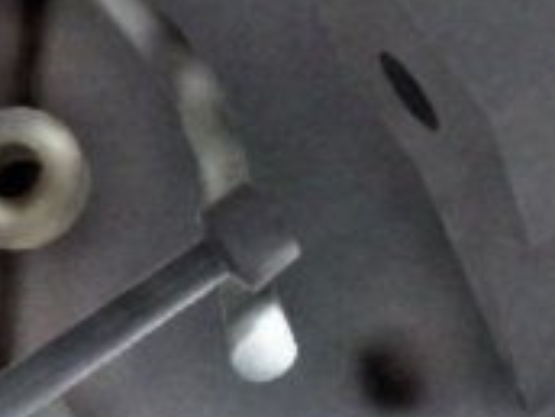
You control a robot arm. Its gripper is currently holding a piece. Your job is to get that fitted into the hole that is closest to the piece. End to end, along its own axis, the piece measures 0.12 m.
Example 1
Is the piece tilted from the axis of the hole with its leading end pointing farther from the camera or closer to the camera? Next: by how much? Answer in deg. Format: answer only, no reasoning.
2 deg farther
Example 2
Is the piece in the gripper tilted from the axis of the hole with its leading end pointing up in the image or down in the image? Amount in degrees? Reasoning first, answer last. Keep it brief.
Leading end at [271, 216]
20 mm back along its center line: [43, 376]
If it were straight, that would be at [43, 377]
The difference has a component of 1.0 px up in the image
At about 13.6 px/mm, that's 1.0 / 13.6 = 0.1 mm
Its back end leans asin(0.1 / 20) = 0° that way
So: 0 deg
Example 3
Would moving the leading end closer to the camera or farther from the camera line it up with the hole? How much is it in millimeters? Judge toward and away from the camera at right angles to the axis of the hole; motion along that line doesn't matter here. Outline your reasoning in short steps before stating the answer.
Leading end at [271, 216], hole at [408, 91]
Gap along the axis ≈ 16.4 mm
Pushed straight in, it lands at [439, 98]
Its miss has a component of 21.5 px closer to the camera
Scale that way ≈ 2.94 px/mm
Offset = 21.5 / 2.94 = 7.3 mm
So: 7.3 mm farther
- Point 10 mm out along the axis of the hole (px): [312, 158]
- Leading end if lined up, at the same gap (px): [247, 203]
